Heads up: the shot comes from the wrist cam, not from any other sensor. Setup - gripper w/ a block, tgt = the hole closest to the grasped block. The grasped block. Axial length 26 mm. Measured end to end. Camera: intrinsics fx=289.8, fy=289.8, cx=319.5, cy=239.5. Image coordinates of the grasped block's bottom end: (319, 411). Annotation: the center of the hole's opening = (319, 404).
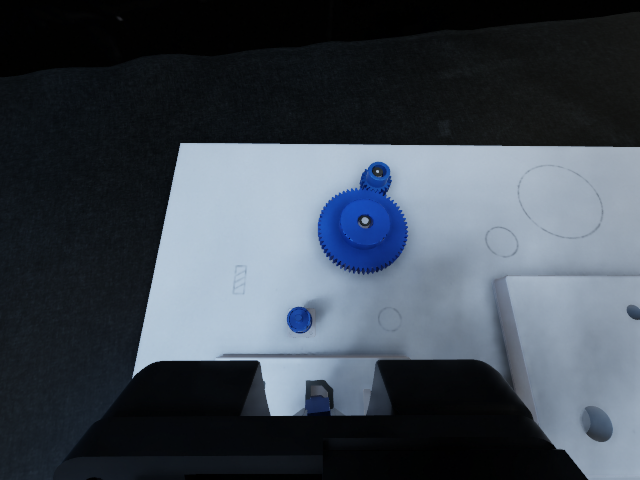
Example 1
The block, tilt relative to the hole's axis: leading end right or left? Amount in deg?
Can't tell exactly from this view: somewhere between 12° left and 19° right. I'd look again from closer, or from another side.
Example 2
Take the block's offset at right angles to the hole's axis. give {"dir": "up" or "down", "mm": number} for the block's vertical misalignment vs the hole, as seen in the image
{"dir": "down", "mm": 3}
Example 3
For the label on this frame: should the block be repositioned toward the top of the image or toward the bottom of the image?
Top
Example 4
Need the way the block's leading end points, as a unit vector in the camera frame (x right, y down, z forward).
[0.00, 0.14, 0.99]
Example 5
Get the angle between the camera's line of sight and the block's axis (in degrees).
23
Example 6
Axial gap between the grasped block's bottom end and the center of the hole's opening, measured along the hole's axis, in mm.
Can't tell exactly when looking along the axis: probably 0 to 7 mm. A look from the side would help.
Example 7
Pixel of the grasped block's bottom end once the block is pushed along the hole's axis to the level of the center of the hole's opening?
(319, 409)
